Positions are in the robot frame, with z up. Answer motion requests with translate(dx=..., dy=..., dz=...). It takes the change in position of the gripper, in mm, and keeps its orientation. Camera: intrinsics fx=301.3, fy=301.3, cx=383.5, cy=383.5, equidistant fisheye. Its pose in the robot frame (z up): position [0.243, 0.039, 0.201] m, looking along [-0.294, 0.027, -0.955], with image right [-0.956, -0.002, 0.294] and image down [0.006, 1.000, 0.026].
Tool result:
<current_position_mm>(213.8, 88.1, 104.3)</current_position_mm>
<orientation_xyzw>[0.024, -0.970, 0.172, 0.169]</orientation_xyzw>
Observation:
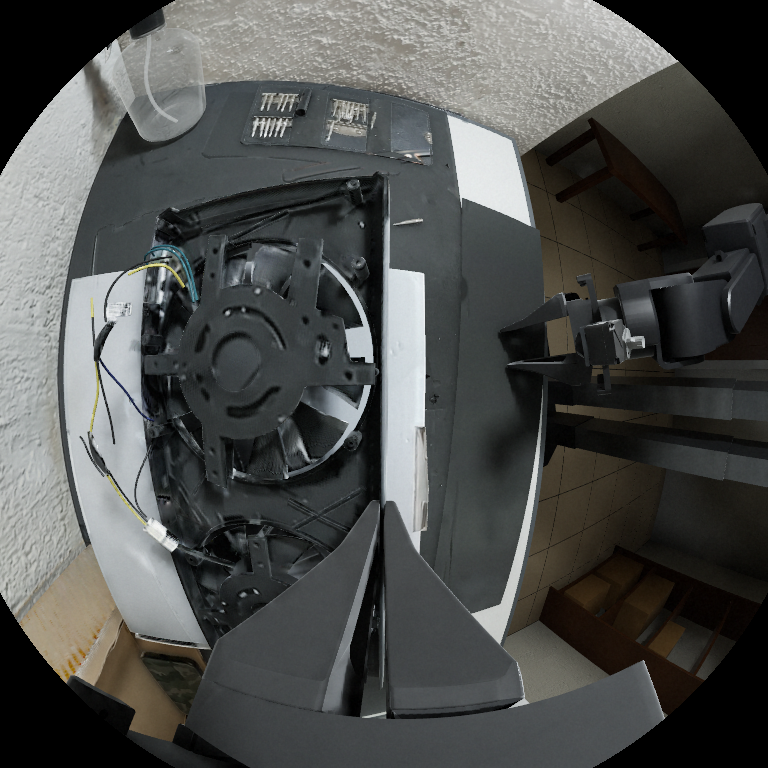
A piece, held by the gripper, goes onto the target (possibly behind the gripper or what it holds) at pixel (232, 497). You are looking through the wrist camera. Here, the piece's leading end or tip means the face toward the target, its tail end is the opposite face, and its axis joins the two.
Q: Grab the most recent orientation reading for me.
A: [0.024, -0.970, 0.172, 0.169]
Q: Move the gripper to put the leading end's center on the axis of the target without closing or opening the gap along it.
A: translate(dx=17.3, dy=11.5, dz=0.0)
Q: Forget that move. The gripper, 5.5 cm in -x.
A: translate(dx=-55.0, dy=0.0, dz=0.0)
